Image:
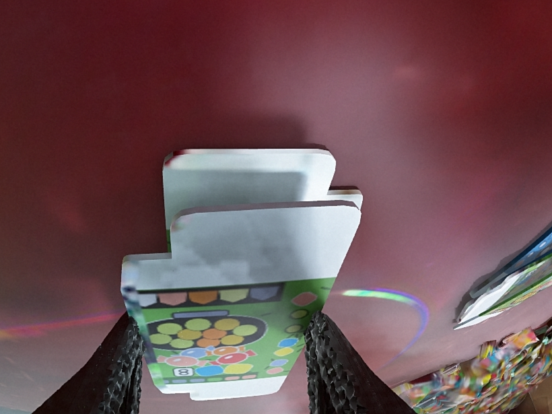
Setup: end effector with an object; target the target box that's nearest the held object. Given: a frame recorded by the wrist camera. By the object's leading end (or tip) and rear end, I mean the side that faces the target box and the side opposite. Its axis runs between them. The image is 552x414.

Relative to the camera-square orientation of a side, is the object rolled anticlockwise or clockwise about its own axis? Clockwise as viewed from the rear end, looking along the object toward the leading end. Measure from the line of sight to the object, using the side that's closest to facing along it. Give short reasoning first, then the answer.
Across its leading end, its midline runs from x=141, y=346 to x=307, y=333
Square to the camera, that would run from x=143, y=350 to x=308, y=329
So it's rolled about 6° clockwise
So: clockwise
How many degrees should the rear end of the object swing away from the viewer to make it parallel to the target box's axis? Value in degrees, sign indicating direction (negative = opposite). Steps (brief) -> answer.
If it were straight, the object would be seen about 68° from end-on
It's seen about 65° from end-on
Its rear end leans 68 - 65 = 3° toward the viewer, so its leading end points away from the viewer
So: 3
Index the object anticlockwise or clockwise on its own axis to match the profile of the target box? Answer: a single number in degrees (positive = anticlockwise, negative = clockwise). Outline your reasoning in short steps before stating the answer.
Across its leading end, its midline runs from x=141, y=346 to x=307, y=333
Matched to the target box, that would run from x=141, y=346 to x=306, y=334
So it's rolled about 1° anticlockwise
So: -1
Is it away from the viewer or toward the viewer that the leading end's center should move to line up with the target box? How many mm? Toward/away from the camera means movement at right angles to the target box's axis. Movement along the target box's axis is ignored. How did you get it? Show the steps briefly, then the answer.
Leading end at x=226, y=342, target box at x=251, y=292
Gap along the axis ≈ 18.4 mm
Pushed straight on, it lands at x=220, y=299
Its miss has a component of 1.2 px away from the viewer
Scale that way ≈ 1.25 px/mm
Offset = 1.2 / 1.25 = 1.0 mm
So: toward, 1.0 mm
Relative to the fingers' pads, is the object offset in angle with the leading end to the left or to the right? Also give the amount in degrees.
Can't tell exactly from this view: somewhere between 33° left and 9° right. A closer look or another angle would help.
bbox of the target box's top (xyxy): [162, 152, 362, 356]
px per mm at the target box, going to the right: 2.6
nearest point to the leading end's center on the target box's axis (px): x=260, y=335
